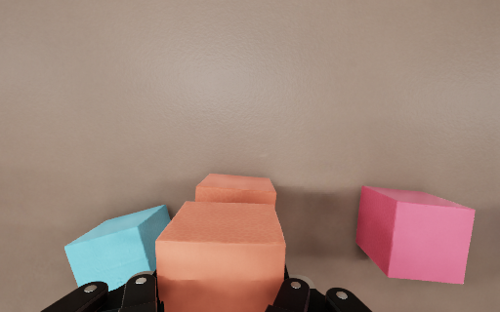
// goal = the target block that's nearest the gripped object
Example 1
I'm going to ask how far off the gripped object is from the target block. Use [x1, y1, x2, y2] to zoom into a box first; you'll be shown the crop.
[150, 112, 350, 312]
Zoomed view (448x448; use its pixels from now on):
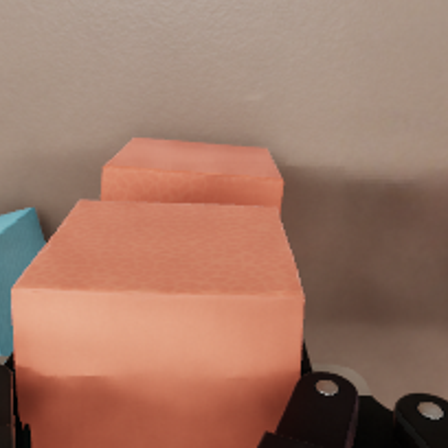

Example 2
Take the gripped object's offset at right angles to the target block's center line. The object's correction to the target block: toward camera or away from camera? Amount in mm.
Toward camera, 5 mm.

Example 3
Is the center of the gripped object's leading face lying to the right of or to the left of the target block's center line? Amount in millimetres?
0 mm

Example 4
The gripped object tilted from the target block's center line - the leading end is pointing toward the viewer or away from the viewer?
toward

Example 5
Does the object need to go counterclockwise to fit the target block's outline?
No

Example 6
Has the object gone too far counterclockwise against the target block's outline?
Yes

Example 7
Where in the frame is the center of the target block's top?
(183, 264)

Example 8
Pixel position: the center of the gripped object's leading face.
(178, 290)

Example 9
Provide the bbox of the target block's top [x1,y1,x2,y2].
[87, 162, 283, 362]

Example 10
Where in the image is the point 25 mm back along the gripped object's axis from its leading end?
(170, 335)

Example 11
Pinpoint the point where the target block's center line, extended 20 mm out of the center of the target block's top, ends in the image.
(178, 290)

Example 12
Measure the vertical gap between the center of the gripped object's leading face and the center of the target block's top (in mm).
9

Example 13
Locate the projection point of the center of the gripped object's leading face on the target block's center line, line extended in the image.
(181, 275)

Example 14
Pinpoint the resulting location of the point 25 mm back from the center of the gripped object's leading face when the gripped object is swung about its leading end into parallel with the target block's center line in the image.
(170, 330)

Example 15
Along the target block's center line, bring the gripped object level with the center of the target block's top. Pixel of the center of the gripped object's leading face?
(180, 278)

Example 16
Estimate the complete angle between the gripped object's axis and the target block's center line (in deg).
3.5
